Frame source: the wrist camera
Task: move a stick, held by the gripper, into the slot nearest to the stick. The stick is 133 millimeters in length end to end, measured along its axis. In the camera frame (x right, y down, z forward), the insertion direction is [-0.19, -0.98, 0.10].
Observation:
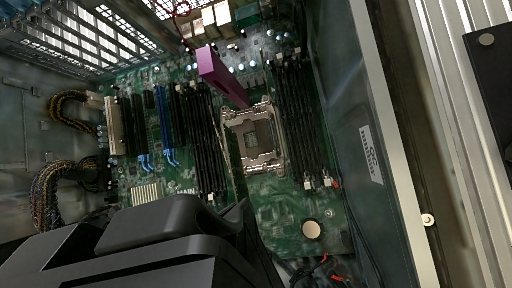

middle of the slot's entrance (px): (222, 87)
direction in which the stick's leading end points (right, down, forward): [-0.22, -0.94, 0.27]
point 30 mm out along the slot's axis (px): (228, 121)
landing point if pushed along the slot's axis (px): (222, 90)
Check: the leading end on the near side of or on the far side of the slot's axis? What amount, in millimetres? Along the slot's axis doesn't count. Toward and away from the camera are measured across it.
far side, 6.1 mm
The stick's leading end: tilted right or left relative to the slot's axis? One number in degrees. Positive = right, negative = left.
-1.1
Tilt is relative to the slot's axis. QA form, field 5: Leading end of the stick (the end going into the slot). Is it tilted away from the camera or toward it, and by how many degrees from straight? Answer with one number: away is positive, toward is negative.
9.8°
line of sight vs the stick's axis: 68.5°
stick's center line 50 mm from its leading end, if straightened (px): (239, 186)
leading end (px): (229, 129)
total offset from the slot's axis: 6.1 mm
